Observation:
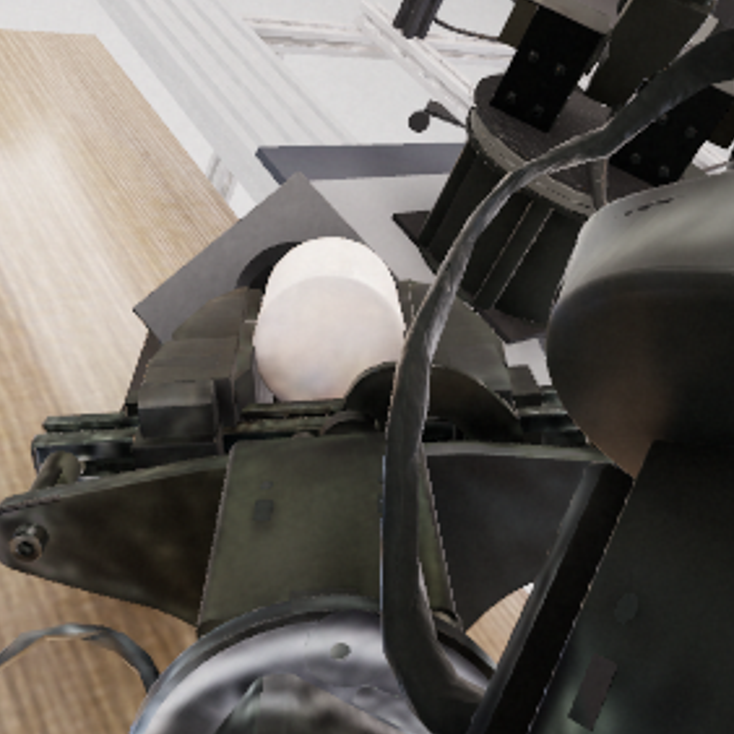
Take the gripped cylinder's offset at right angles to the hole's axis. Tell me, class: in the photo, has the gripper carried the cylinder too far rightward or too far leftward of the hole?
It has carried it too far rightward.

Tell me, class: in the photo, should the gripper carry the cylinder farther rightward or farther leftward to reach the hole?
It should carry it farther leftward.

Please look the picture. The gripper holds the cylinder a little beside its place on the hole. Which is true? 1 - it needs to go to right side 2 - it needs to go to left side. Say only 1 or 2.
2

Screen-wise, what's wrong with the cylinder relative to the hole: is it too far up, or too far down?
It's too far down on the screen.

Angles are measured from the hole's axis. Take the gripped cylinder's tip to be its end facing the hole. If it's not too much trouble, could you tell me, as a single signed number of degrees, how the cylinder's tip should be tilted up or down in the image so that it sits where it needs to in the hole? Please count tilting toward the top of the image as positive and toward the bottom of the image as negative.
-28.6°
